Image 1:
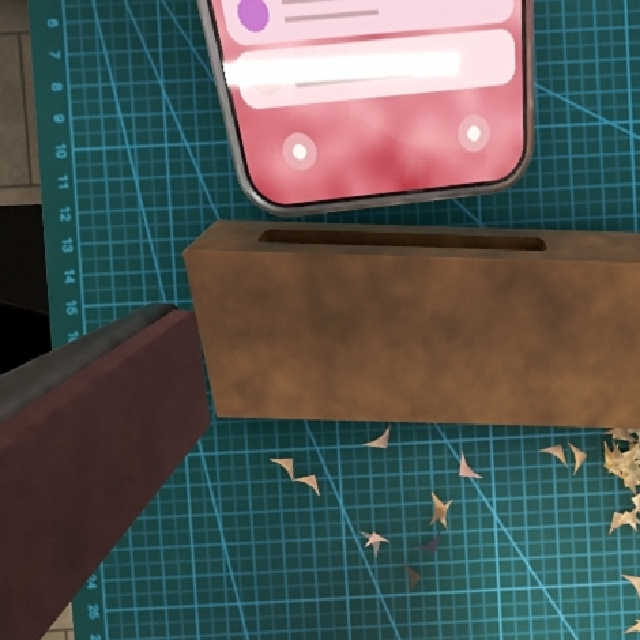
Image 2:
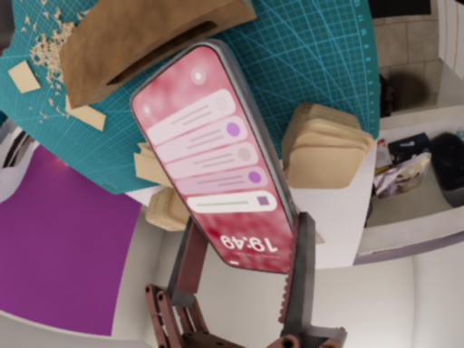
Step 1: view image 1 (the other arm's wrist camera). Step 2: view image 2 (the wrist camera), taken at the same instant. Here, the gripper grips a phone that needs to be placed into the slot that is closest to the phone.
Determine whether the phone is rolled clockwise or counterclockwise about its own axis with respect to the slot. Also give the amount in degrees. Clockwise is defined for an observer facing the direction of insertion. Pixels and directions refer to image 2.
10 degrees counterclockwise
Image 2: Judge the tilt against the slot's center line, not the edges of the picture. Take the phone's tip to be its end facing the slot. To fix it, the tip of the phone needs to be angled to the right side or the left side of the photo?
It needs to be angled to the right side.
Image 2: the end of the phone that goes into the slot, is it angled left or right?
left
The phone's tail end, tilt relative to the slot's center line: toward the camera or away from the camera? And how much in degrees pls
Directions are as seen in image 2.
0 degrees
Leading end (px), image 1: [392, 203]
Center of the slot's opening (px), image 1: [403, 239]
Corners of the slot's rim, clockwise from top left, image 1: [266, 229], [542, 237], [548, 251], [255, 242]
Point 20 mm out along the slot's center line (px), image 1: [403, 158]
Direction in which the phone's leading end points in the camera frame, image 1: [0.08, 0.87, 0.49]
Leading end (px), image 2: [163, 68]
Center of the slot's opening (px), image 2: [151, 56]
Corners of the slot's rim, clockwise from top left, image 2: [104, 85], [209, 19], [220, 25], [118, 83]
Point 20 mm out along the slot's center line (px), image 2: [162, 90]
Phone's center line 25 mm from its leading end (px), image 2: [183, 110]
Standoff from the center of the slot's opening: 8.6 mm
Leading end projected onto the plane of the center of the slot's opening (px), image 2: [158, 54]
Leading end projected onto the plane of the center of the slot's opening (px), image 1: [392, 236]
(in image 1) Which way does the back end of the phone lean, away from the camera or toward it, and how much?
Away from the camera, 5 degrees.
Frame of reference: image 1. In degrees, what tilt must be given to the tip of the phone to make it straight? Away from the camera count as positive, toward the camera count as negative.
+5°
